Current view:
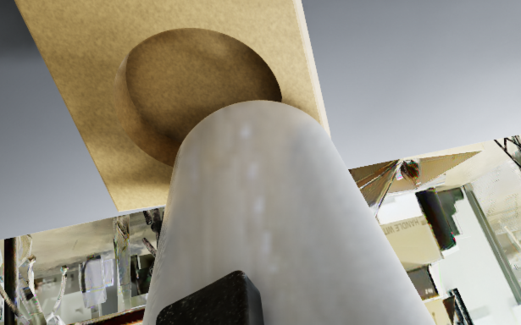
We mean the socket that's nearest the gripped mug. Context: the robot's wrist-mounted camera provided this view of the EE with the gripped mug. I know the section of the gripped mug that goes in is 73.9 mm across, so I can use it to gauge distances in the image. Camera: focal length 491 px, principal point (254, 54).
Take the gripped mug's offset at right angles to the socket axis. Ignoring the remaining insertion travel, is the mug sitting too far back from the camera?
Yes.
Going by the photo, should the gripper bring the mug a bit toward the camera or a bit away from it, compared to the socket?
A bit toward the camera, 22.0 mm.
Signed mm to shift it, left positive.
30.7 mm
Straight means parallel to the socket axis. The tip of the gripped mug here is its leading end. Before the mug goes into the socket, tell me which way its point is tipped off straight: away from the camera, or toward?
Away
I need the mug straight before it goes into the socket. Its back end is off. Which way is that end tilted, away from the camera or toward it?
Toward the camera.
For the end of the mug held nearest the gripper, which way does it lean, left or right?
right
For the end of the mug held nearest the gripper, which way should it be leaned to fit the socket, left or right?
left
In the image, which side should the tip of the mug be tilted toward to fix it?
Right
